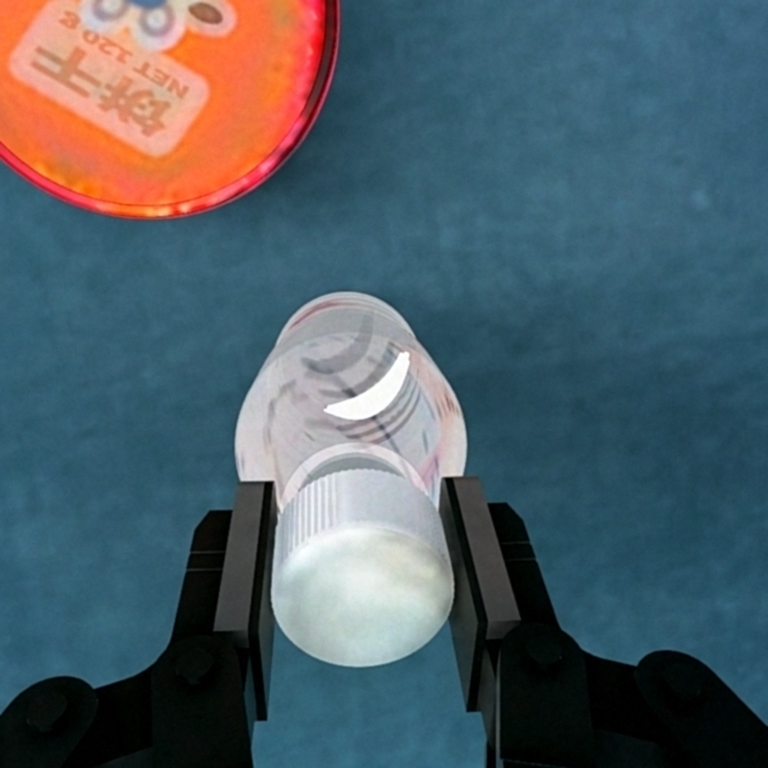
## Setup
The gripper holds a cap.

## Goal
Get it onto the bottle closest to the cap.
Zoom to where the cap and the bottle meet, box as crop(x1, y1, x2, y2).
crop(200, 400, 480, 680)
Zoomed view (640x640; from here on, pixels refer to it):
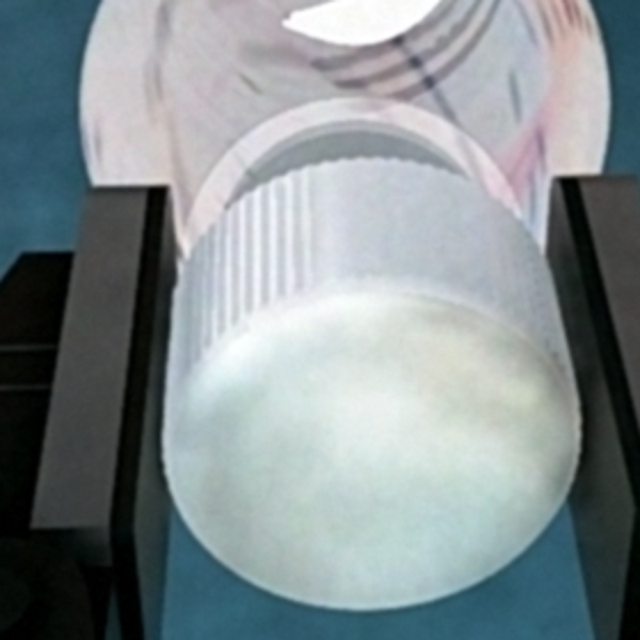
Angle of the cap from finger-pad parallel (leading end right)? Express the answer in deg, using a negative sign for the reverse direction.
0
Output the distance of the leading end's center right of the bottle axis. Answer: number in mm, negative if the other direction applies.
0.5
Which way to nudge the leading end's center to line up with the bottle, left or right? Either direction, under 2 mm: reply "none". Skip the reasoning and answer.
none
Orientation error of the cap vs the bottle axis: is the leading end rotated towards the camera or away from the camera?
Towards
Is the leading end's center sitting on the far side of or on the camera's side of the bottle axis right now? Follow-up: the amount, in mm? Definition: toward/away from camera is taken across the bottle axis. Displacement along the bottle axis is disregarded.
0.1 mm to the camera's side
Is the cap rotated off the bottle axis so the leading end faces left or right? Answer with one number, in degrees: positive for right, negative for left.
0
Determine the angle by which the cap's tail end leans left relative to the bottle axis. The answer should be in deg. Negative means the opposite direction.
0
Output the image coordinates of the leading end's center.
(364,318)
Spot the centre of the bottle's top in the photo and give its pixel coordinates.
(355,266)
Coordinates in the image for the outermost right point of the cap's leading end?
(555,304)
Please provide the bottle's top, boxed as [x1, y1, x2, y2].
[181, 99, 527, 426]
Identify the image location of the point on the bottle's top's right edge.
(529,254)
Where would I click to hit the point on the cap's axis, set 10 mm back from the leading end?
(370,395)
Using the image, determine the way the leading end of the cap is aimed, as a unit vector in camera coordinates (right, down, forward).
[-0.07, -0.43, 0.90]
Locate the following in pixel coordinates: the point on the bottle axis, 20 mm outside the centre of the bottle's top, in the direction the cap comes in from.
(360,357)
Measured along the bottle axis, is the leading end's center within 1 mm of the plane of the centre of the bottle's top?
No
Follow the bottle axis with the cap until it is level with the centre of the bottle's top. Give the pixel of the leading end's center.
(361,264)
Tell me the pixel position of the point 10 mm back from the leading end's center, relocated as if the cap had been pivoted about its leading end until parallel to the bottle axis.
(367,369)
